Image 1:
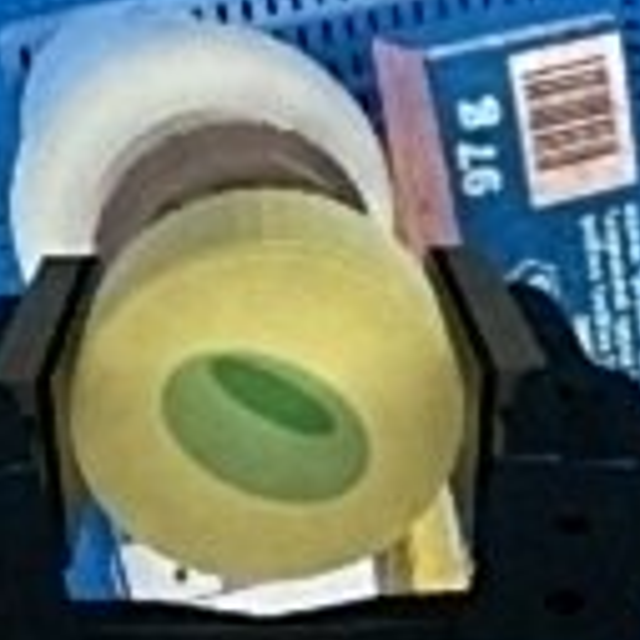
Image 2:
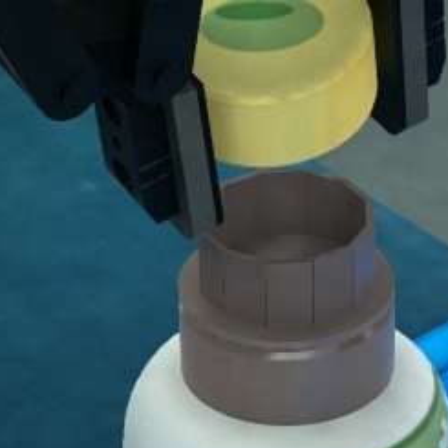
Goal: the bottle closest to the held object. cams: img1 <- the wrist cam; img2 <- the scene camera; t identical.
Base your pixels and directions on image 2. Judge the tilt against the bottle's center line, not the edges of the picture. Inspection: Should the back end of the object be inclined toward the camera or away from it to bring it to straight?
The back end should be inclined 12.2° away from the camera.
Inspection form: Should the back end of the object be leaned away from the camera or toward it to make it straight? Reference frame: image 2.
The back end should be leaned 12.2° away from the camera.
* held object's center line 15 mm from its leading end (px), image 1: (266, 415)
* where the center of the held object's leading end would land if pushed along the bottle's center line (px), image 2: (271, 220)
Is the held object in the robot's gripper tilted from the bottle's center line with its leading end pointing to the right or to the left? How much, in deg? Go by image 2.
right, 3.8°
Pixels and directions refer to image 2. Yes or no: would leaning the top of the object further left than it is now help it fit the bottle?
no
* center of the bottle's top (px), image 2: (286, 214)
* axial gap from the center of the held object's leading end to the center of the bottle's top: 27.3 mm
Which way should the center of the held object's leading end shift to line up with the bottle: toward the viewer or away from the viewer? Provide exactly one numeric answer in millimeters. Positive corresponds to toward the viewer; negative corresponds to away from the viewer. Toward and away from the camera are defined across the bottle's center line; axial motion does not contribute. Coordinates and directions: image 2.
-2.0
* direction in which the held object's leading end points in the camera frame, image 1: [-0.01, -0.28, 0.96]
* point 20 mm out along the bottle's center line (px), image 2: (284, 124)
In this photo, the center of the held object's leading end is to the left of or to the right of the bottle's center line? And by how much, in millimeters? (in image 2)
left, 2.7 mm
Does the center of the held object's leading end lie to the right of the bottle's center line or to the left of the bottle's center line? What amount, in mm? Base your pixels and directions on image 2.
left, 2.7 mm
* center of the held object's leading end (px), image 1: (265, 352)
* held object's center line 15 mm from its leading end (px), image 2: (263, 35)
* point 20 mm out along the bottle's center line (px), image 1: (282, 330)
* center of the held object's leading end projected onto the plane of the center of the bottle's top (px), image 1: (229, 293)
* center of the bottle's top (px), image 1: (254, 289)
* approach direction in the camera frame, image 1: [-0.17, -0.13, 0.98]
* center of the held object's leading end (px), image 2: (269, 96)
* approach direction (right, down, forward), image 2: [0.00, 0.84, 0.54]
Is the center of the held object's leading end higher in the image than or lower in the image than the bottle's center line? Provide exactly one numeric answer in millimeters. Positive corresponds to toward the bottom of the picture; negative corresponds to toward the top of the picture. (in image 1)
0.4
